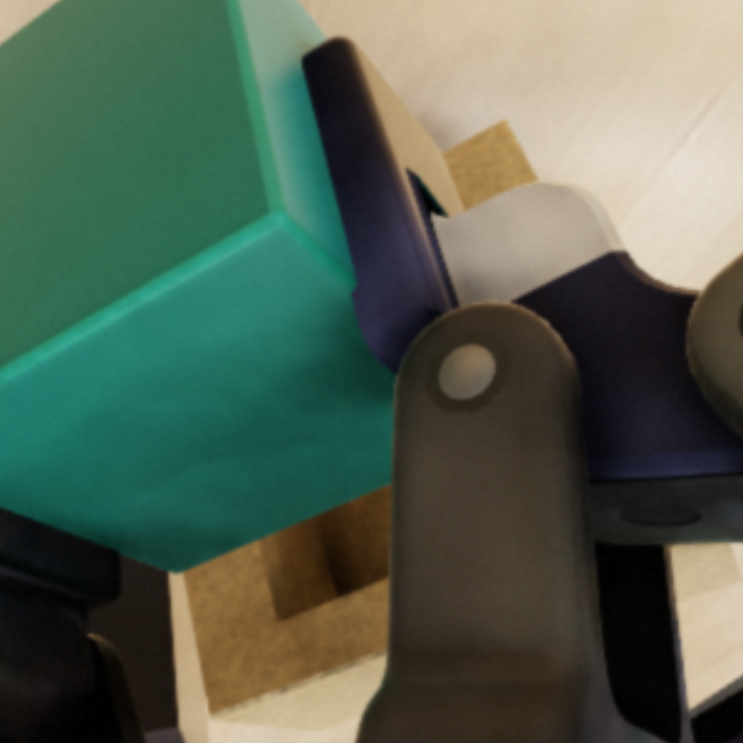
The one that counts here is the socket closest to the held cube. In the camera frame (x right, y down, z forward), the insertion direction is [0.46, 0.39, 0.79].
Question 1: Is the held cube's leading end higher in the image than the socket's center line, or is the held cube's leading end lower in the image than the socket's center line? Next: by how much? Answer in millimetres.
Lower, 1 mm
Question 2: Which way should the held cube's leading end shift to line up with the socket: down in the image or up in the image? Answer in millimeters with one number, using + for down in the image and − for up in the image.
-1
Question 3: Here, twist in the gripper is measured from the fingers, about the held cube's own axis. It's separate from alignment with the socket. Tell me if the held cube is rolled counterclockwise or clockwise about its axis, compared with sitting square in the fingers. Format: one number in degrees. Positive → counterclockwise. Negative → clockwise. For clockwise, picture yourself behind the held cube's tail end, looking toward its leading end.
-1
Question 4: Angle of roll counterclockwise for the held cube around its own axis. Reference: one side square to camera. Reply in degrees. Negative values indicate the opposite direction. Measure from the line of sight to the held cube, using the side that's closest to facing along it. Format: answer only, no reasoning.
-32
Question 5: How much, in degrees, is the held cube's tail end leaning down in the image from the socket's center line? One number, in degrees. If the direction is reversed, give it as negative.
-3
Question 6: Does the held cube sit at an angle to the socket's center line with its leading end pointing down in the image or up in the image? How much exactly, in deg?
Down, 3°
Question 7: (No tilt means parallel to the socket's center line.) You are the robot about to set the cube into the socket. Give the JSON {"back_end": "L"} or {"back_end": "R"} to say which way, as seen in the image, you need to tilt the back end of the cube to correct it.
{"back_end": "R"}
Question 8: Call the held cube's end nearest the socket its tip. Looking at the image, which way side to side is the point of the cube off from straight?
Right
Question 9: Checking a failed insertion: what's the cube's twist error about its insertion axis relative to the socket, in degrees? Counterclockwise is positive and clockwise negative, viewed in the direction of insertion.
-3°
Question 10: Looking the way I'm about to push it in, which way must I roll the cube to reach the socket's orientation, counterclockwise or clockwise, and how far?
Counterclockwise, 3°.
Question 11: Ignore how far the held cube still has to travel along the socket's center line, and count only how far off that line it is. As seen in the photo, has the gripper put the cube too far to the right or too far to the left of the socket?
It has put it too far to the right.
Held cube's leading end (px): (298, 351)
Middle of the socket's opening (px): (371, 419)
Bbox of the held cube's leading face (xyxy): [148, 144, 513, 577]
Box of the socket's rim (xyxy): [214, 233, 579, 622]
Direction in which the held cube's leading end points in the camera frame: [0.53, 0.43, 0.73]
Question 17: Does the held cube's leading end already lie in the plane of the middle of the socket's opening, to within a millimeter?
No
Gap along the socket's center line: 29 mm
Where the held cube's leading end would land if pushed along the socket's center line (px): (383, 422)
